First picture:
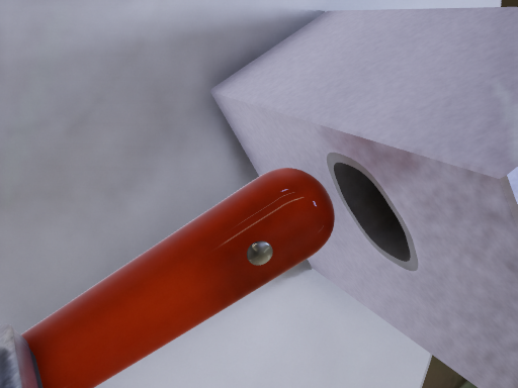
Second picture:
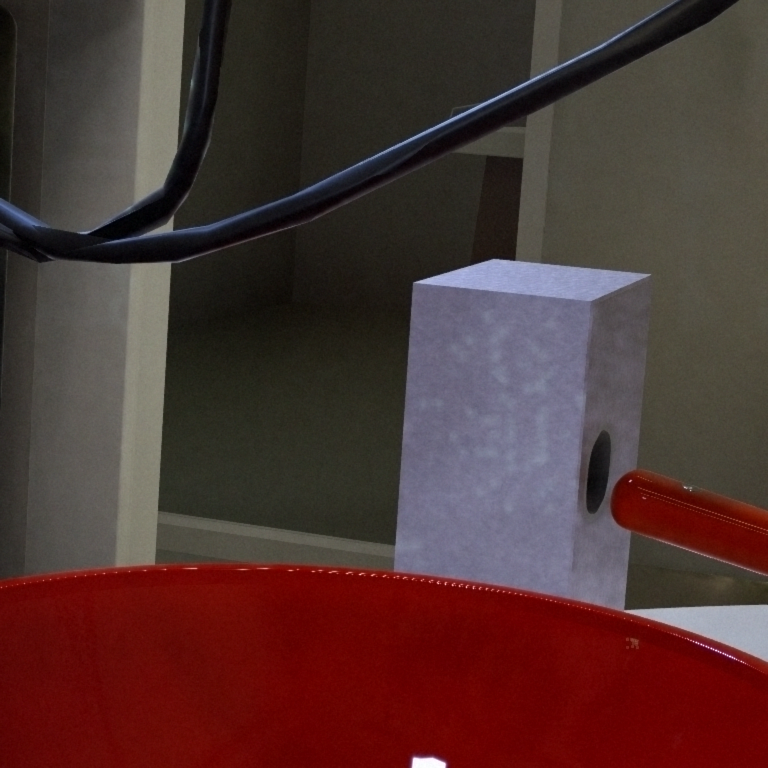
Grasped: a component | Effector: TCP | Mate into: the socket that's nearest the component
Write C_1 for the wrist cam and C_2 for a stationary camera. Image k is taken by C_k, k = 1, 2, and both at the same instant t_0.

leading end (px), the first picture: (326, 190)
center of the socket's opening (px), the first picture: (371, 212)
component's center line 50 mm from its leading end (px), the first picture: (100, 331)
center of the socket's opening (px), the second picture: (598, 472)
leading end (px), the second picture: (612, 491)
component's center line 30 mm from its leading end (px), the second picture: (740, 535)
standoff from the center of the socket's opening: 5 mm
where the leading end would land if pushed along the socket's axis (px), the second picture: (589, 488)
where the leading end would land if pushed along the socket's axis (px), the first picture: (347, 174)
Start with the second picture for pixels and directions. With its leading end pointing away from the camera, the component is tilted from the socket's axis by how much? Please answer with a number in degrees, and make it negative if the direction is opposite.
-4
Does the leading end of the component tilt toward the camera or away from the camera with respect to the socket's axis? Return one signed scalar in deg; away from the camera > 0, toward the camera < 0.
-4
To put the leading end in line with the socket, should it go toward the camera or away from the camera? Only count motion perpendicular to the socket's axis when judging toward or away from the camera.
away
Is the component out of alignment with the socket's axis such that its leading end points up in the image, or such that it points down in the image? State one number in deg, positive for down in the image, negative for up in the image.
-11
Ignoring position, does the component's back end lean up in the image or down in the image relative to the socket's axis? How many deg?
down, 11 deg
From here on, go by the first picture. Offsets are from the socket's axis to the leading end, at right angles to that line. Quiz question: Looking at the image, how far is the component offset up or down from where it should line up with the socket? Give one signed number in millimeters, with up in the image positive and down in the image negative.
+8 mm
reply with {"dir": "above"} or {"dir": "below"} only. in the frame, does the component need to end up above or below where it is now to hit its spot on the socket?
{"dir": "below"}
